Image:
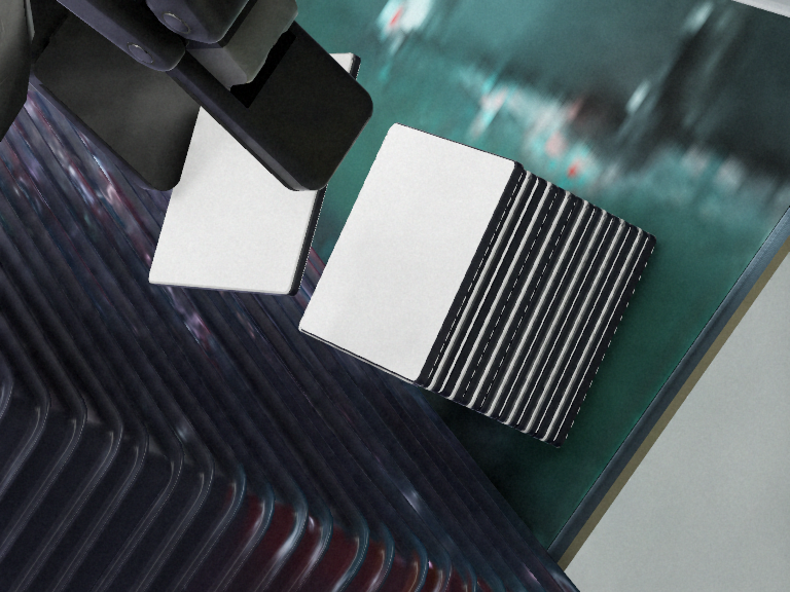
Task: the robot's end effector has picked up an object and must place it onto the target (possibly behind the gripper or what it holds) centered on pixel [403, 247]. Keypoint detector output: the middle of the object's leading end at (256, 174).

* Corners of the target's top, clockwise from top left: (393, 119), (518, 159), (415, 385), (296, 329)
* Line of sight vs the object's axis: 58 deg
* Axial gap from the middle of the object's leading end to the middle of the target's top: 35.5 mm
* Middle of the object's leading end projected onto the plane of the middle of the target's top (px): (405, 246)
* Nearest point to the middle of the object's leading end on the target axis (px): (255, 176)
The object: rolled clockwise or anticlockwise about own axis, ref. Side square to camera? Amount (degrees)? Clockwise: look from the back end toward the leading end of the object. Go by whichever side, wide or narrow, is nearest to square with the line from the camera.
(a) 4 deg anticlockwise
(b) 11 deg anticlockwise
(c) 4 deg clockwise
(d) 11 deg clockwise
b
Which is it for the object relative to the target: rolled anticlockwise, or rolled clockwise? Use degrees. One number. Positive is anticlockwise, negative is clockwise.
11
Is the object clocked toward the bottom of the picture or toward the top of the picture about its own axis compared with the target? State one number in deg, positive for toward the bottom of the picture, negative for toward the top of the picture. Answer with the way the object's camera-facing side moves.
-11
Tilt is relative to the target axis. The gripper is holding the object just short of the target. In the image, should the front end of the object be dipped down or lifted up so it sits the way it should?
down
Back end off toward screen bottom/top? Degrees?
Toward screen bottom, 4°
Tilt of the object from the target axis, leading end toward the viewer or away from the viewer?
Away
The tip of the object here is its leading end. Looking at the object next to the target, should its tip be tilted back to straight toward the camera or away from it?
Its tip should be tilted back toward the camera.
